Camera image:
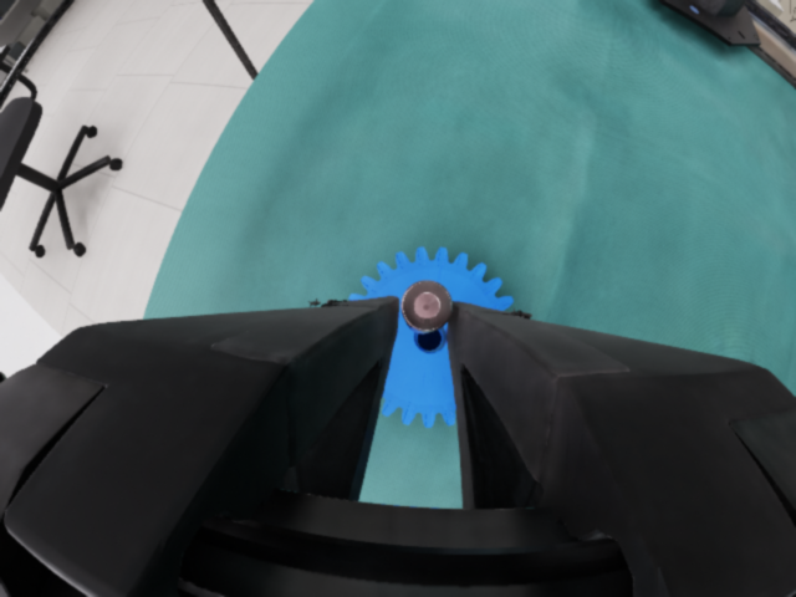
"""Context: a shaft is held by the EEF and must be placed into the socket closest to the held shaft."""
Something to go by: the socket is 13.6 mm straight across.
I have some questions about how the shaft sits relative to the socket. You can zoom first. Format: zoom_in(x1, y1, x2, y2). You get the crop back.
zoom_in(350, 250, 480, 380)
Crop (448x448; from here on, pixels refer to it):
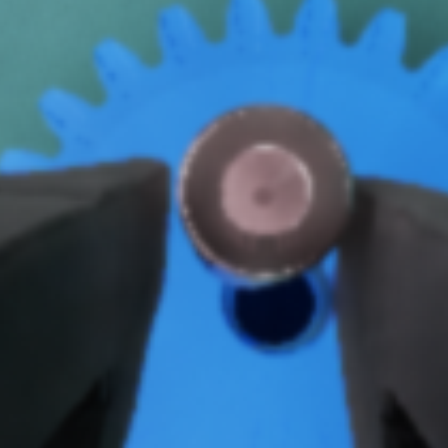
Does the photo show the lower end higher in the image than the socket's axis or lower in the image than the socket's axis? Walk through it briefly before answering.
Lower end at (248, 231), socket at (279, 297)
Gap along the axis ≈ 26.6 mm
Pushed straight in, it lands at (250, 247)
Its miss has a component of 50.2 px toward the top of the picture
Scale that way ≈ 7.85 px/mm
Offset = 50.2 / 7.85 = 6.4 mm
Answer: higher
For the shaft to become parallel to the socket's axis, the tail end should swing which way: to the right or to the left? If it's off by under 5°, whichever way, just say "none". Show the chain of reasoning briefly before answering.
Lower end at (248, 231)
50 mm back along its center line: (265, 191)
If it were straight, that would be at (244, 173)
The difference has a component of 21.5 px to the right
At about 15.03 px/mm, that's 21.5 / 15.03 = 1.4 mm
Its tail end leans asin(1.4 / 50) = 2° that way, so its lower end points to the left
Answer: none
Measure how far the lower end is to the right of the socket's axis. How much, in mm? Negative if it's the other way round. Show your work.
Lower end at (248, 231), socket at (279, 297)
Gap along the axis ≈ 26.6 mm
Pushed straight in, it lands at (250, 247)
Its miss has a component of 28.7 px to the left
Scale that way ≈ 7.86 px/mm
Offset = 28.7 / 7.86 = 3.7 mm
Answer: -3.7
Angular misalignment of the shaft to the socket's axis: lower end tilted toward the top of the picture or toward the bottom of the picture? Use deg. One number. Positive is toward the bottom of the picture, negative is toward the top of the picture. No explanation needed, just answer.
-1
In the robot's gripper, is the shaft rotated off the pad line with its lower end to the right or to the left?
left
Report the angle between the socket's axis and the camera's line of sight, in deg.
2°
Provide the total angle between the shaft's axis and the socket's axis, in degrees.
2°
